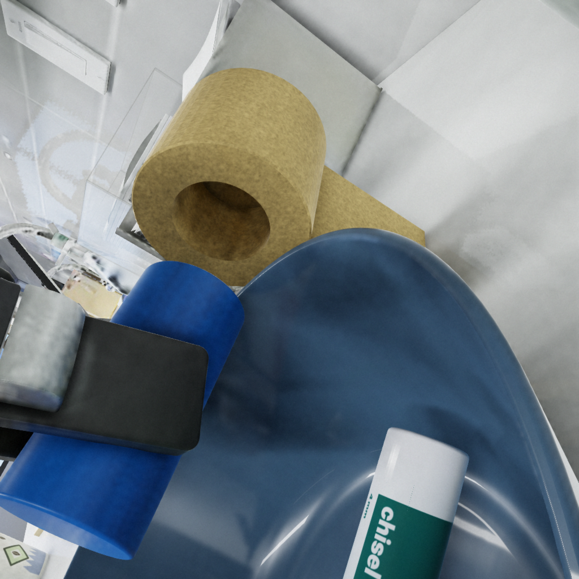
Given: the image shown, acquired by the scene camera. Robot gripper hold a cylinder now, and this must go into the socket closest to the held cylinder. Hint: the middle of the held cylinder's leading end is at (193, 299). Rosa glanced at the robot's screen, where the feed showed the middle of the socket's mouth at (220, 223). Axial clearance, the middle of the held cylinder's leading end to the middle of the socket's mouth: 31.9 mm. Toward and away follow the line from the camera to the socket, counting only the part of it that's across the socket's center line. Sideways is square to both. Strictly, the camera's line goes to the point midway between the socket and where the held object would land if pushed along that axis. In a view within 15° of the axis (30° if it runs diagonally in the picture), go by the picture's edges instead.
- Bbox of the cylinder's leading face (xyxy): [143, 259, 245, 333]
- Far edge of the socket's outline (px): (208, 256)
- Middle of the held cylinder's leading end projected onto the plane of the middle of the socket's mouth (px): (222, 224)

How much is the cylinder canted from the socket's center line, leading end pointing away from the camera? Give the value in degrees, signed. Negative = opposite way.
-6

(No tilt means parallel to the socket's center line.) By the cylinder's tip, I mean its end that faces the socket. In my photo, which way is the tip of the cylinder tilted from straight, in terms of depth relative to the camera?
Toward the camera

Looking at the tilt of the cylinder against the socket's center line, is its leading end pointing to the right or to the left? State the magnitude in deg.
7° right

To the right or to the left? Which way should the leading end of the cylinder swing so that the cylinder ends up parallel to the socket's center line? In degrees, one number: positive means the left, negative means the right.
+7
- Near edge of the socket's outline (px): (234, 186)
